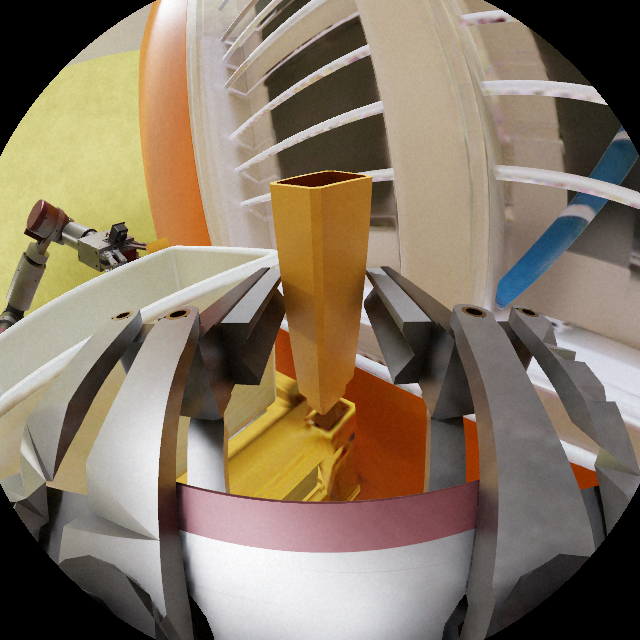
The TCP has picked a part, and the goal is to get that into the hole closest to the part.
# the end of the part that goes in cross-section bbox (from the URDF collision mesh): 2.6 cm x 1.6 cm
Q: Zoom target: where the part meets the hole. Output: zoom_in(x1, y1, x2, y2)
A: zoom_in(240, 260, 440, 460)
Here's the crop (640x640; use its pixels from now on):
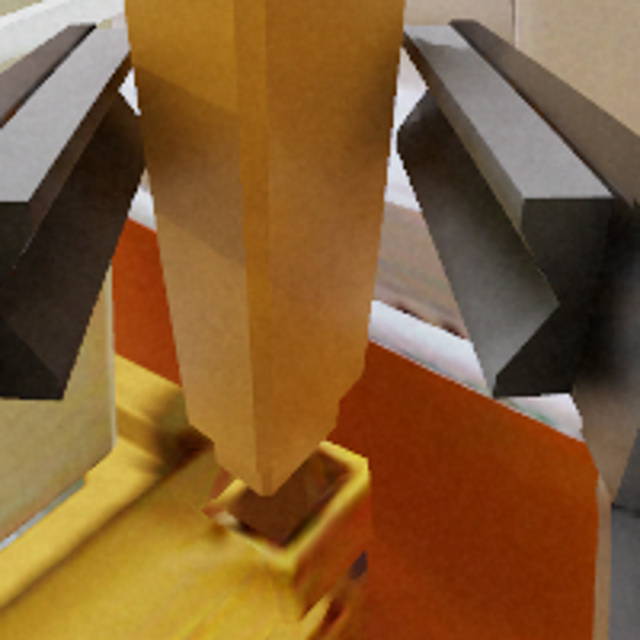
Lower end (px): (277, 439)
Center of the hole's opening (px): (285, 488)
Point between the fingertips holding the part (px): (273, 85)
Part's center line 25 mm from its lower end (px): (277, 377)
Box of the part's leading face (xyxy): [211, 384, 341, 500]
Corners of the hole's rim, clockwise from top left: (220, 509), (292, 441), (349, 467), (277, 541)
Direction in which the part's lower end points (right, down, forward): [0.02, 0.74, 0.67]
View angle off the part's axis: 30°
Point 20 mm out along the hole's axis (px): (274, 429)
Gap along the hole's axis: 1.63 cm
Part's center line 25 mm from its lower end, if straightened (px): (262, 353)
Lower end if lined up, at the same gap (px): (277, 441)
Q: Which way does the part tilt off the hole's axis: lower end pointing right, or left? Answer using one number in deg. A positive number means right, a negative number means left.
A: -5
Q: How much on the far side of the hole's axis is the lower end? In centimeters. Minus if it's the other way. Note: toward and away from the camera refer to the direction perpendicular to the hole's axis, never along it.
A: 0.04
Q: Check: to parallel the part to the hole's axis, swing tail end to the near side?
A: No
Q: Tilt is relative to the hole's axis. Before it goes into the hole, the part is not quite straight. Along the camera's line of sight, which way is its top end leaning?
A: Toward the camera
